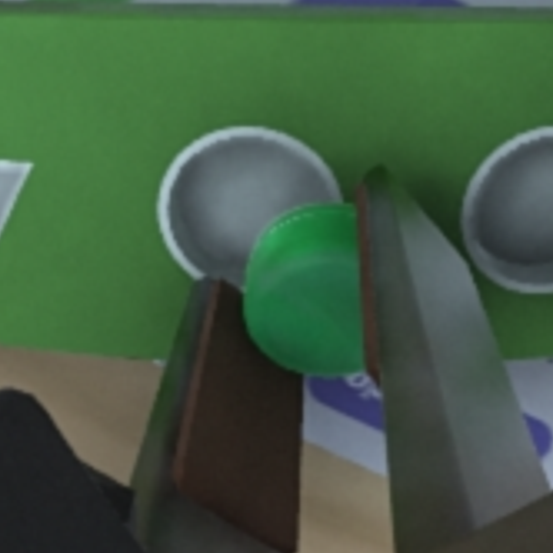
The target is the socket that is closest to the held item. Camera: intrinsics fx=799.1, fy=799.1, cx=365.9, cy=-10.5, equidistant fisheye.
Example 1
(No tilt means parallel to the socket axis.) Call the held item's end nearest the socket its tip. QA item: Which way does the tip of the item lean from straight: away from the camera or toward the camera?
The tip leans 10.4° toward the camera.
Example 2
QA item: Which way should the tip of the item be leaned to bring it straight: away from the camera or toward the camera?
The tip should be leaned 10.4° away from the camera.
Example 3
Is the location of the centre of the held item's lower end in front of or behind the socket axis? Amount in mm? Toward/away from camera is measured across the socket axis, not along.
behind, 7 mm
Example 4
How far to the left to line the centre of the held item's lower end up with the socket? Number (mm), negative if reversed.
15
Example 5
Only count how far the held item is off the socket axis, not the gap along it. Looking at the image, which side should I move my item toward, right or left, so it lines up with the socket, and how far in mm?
Left, 15 mm
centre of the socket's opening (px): [250, 216]
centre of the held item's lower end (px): [329, 267]
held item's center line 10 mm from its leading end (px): [330, 301]
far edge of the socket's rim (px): [244, 289]
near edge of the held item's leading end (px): [338, 201]
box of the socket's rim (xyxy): [167, 136, 334, 289]
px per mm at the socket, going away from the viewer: 5.0
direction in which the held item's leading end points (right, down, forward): [-0.06, -0.28, 0.96]
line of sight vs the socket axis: 22.8°
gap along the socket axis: 3 mm
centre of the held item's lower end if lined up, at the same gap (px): [248, 223]
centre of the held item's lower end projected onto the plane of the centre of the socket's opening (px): [329, 260]
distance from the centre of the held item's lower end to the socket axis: 17 mm
